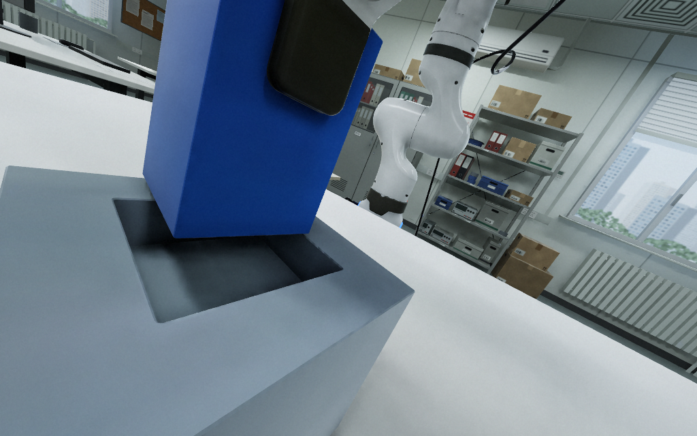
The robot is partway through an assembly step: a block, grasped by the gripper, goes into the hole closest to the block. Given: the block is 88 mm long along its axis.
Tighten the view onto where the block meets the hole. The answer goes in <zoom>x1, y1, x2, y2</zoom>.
<zoom>10, 0, 420, 410</zoom>
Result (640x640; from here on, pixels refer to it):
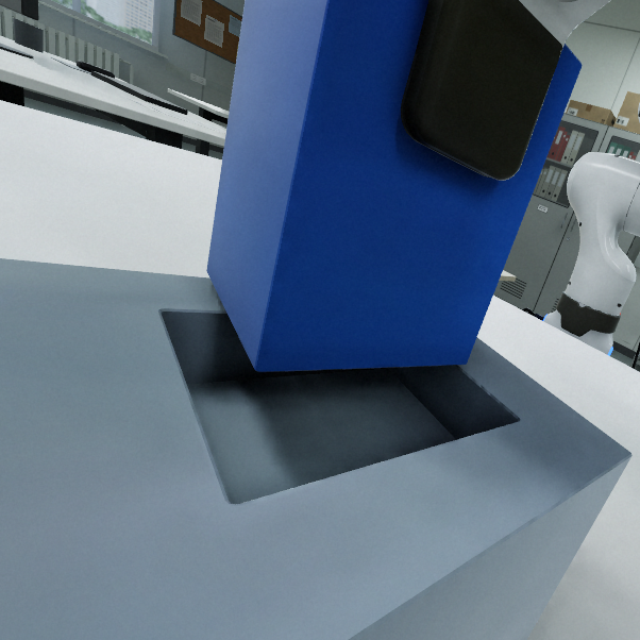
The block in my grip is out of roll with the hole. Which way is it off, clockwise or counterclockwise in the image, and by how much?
Clockwise, by 2°.
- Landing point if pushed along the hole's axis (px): (341,327)
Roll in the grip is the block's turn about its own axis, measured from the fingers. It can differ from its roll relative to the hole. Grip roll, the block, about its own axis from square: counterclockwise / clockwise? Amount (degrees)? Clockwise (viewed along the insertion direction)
Clockwise, 1 degree
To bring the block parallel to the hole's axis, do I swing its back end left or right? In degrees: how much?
Left, 1 degree
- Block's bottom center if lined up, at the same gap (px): (357,361)
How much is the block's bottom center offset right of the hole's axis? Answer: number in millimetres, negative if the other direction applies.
-4.7
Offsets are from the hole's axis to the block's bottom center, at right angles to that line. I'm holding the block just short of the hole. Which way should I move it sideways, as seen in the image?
Right.
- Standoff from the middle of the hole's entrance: 1.9 mm
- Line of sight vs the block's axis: 68 degrees
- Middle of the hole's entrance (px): (355,369)
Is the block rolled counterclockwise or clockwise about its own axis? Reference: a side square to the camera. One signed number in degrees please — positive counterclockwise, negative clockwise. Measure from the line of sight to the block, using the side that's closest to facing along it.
26
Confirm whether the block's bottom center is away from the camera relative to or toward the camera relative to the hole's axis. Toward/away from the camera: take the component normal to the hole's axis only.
Away
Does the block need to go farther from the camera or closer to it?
Closer to the camera, by 18.8 mm.
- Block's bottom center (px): (343,320)
